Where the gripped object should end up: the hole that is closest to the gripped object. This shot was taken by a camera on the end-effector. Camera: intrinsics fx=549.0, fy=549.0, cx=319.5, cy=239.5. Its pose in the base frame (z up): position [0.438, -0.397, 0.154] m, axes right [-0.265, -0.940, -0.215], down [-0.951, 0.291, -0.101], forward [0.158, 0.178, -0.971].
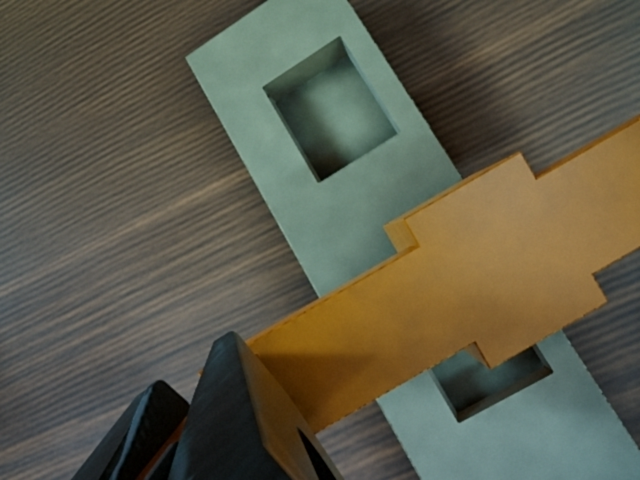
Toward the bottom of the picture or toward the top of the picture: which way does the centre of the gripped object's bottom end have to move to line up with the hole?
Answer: Down
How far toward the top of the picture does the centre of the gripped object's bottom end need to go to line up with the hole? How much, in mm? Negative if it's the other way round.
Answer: -17.8
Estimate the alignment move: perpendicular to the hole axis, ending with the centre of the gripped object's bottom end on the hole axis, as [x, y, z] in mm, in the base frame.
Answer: [-17.6, 3.0, 0.0]
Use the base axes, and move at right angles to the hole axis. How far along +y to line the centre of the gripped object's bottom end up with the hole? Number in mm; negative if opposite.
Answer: +3.0
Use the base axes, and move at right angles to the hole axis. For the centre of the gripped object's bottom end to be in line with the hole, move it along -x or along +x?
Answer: -x
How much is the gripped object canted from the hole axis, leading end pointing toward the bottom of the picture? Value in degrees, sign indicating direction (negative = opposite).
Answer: -5
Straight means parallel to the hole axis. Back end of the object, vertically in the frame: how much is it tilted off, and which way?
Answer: 5°, down
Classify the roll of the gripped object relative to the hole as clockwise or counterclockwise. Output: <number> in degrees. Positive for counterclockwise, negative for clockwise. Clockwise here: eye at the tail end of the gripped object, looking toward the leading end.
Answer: -1
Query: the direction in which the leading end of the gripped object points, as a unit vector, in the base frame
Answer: [0.14, 0.17, -0.97]
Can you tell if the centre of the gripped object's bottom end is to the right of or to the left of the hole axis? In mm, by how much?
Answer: Left, 1.9 mm
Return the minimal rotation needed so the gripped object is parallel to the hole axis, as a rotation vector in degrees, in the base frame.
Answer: [-10, 8, 0]
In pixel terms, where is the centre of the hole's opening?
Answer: (469, 338)
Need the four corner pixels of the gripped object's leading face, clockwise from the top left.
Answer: (382, 226), (470, 175), (535, 287), (447, 338)
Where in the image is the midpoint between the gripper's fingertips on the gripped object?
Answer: (212, 407)
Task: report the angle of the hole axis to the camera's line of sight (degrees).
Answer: 5°
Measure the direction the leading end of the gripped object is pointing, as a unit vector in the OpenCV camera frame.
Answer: [0.01, 0.01, 1.00]
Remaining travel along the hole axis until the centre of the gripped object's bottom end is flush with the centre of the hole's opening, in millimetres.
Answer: Can't tell exactly from nearly end-on: about 0 to 11 mm. A look from the side would settle it.
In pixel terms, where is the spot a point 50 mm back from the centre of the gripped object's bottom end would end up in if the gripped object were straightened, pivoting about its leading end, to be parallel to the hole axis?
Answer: (471, 228)
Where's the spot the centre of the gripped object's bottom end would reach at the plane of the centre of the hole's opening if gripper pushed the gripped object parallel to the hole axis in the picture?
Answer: (458, 258)
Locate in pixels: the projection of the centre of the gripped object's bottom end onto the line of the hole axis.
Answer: (470, 340)
